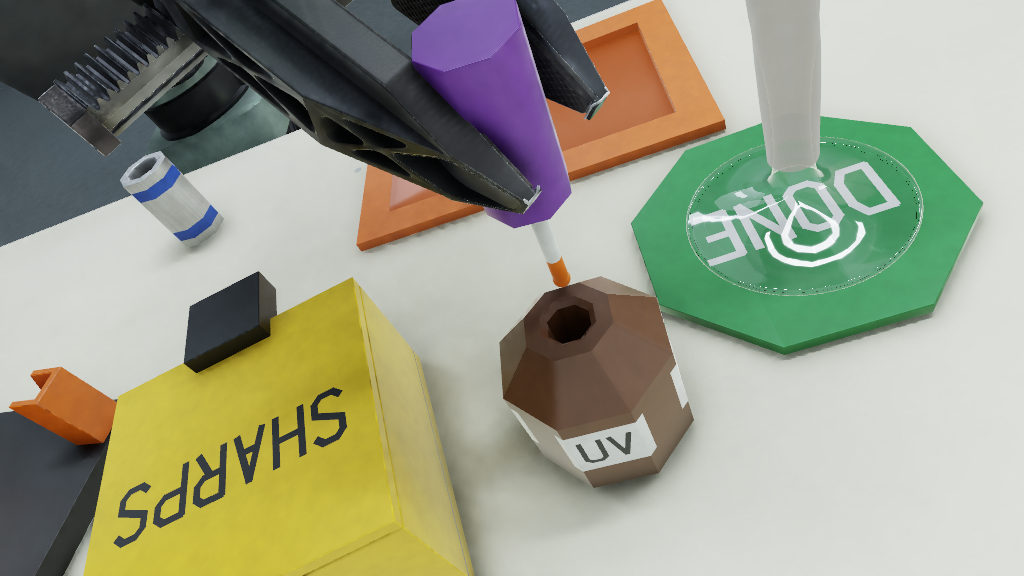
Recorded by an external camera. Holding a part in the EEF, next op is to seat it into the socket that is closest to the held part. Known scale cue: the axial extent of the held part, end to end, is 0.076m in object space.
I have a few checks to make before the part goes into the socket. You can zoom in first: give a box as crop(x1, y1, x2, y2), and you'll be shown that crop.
crop(500, 180, 680, 360)
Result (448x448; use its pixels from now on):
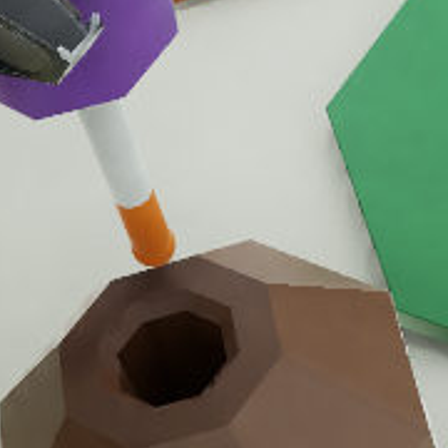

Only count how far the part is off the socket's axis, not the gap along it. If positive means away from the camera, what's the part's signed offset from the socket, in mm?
+9.9 mm

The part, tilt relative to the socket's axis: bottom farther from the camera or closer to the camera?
farther

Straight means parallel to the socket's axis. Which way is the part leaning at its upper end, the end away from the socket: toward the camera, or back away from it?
Toward the camera
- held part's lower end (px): [158, 256]
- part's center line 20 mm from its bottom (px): [112, 141]
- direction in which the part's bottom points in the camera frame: [0.27, 0.52, 0.81]
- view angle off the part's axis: 35°
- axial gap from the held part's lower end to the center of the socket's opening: 2.1 mm
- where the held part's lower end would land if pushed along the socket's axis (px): [164, 269]
